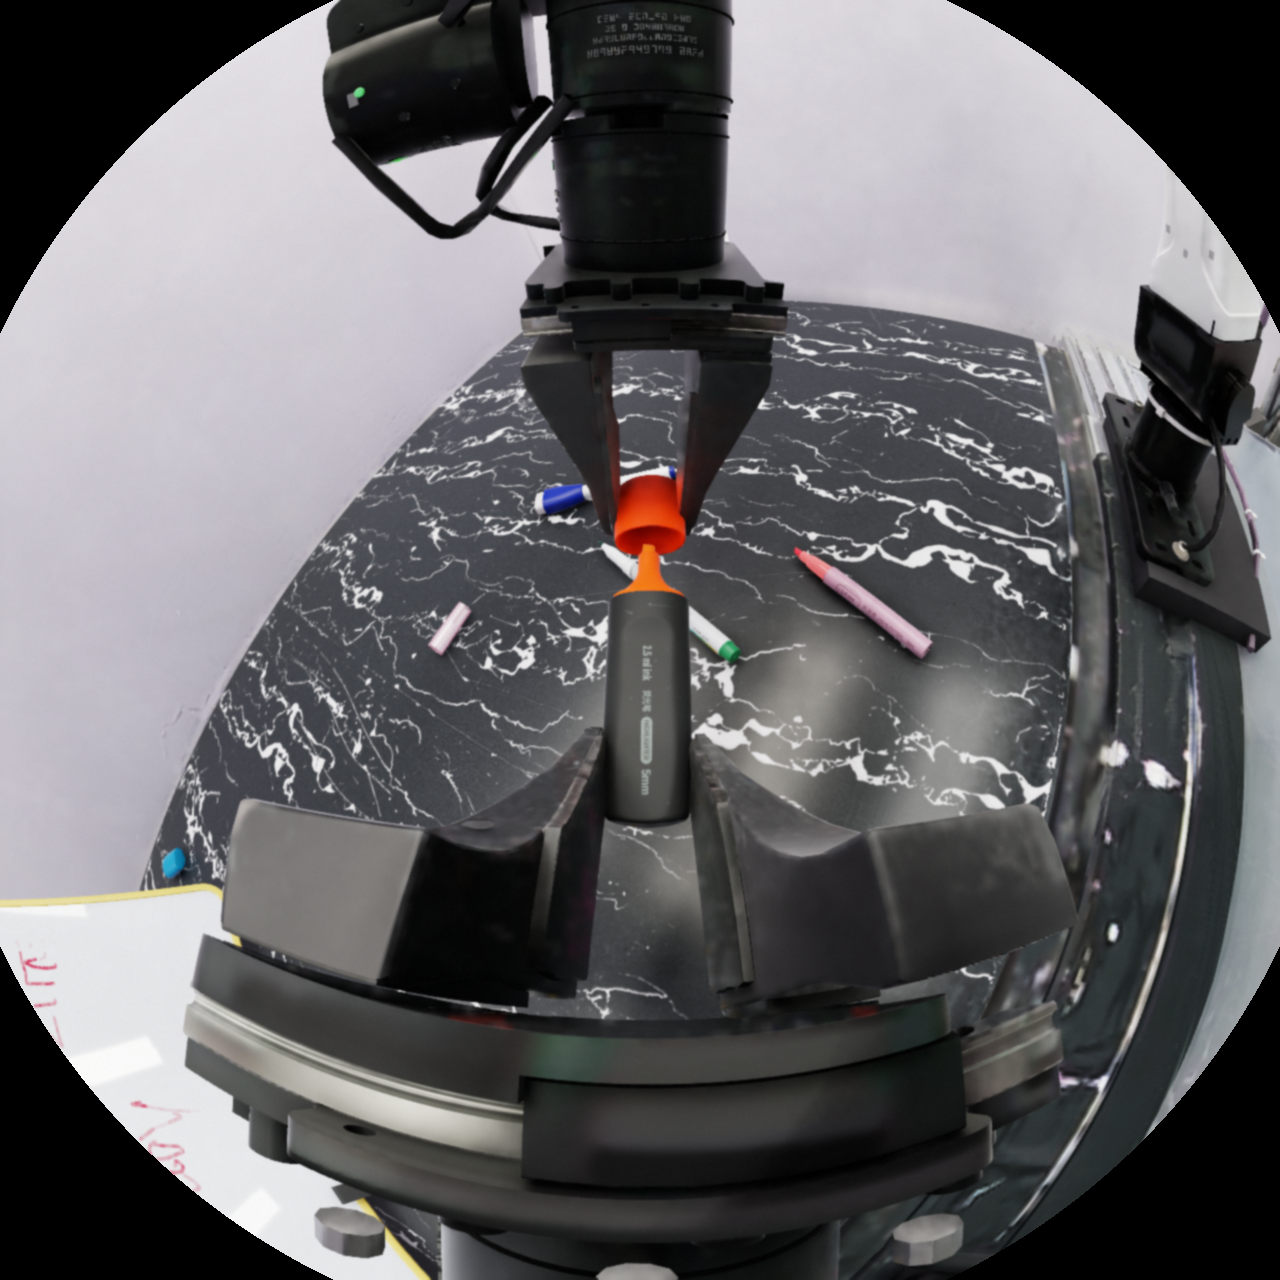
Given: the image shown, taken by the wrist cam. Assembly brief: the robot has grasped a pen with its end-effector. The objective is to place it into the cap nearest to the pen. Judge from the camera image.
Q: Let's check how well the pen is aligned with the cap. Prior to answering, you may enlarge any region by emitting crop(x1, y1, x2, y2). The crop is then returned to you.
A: crop(580, 490, 710, 620)
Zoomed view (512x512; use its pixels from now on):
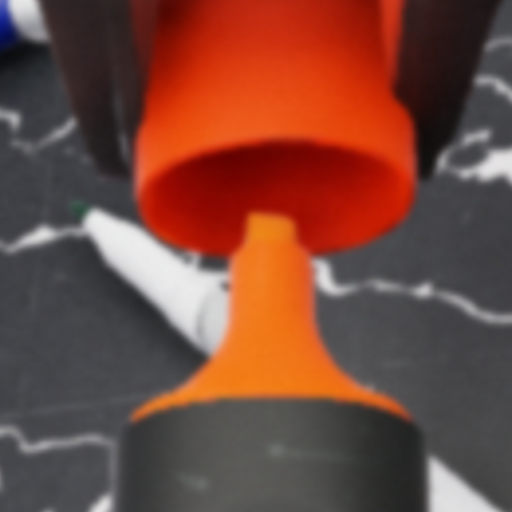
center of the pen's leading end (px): (271, 213)
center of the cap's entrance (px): (276, 200)
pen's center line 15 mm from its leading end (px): (270, 338)
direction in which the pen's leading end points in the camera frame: [0.02, -0.87, 0.49]
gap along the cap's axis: 2 mm
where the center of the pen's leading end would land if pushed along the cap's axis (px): (271, 201)
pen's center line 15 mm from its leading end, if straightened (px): (271, 330)

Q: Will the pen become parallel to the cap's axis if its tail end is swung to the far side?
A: no

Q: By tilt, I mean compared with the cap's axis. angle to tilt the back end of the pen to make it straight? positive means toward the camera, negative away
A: +4°

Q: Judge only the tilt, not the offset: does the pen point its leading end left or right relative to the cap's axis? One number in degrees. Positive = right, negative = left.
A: 0
